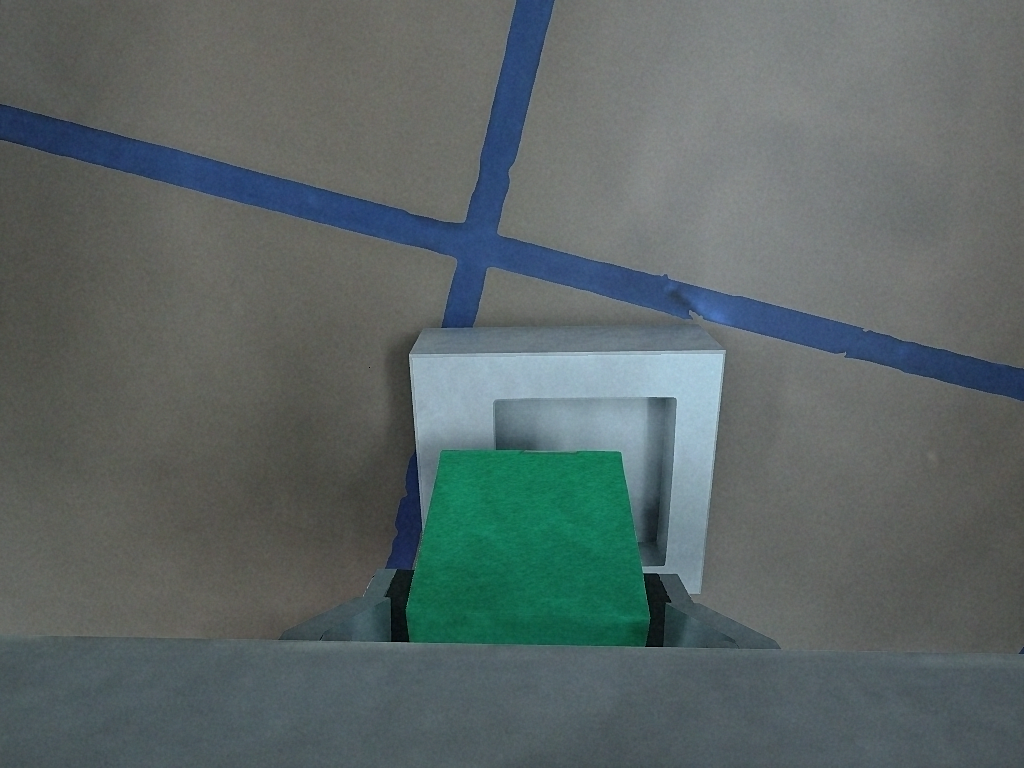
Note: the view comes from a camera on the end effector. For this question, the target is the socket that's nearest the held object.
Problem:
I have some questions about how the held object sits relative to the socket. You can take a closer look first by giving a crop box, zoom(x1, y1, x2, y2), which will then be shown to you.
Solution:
zoom(260, 228, 800, 768)
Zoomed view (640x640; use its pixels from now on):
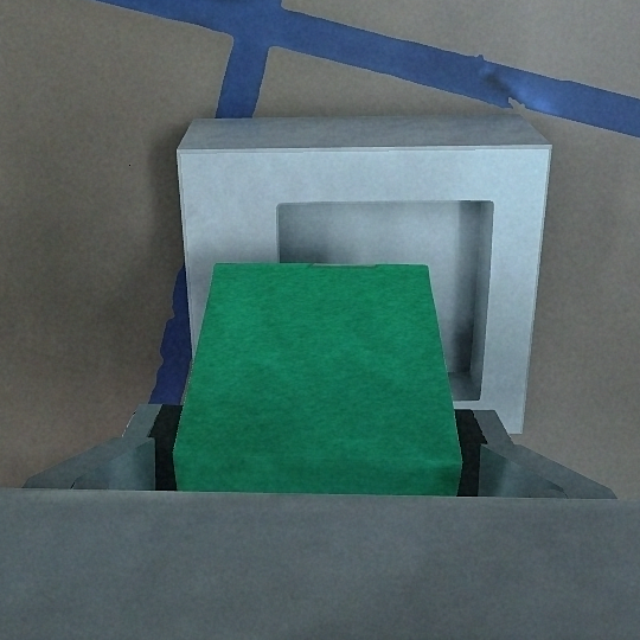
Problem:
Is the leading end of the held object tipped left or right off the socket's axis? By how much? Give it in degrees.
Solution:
1 deg right
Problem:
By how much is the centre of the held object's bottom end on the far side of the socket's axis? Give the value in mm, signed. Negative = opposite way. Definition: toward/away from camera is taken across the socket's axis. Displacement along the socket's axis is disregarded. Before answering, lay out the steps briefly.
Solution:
Leading end at (319, 351), socket at (382, 306)
Gap along the axis ≈ 13.4 mm
Pushed straight in, it lands at (318, 322)
Its miss has a component of 8.7 px to the far side
Scale that way ≈ 3.54 px/mm
Offset = 8.7 / 3.54 = 2.5 mm
=> 2.5
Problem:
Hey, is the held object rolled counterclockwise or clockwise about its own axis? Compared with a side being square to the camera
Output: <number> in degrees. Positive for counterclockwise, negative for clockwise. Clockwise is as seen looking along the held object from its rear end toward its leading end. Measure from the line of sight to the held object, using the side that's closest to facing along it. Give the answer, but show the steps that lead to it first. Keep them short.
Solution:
Across its leading end, its midline runs from (219, 351) to (420, 352)
Square to the camera, that would run from (219, 353) to (421, 349)
So it's rolled about 2° clockwise
=> -2
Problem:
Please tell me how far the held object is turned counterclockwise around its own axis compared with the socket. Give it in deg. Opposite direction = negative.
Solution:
-1
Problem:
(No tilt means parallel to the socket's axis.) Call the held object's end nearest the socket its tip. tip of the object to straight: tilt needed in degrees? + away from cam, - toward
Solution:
+11°
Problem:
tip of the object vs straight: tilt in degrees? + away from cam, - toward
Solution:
-11°
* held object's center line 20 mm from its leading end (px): (321, 420)
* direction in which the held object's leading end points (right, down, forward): [0.01, -0.52, 0.85]
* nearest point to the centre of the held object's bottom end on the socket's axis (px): (388, 335)
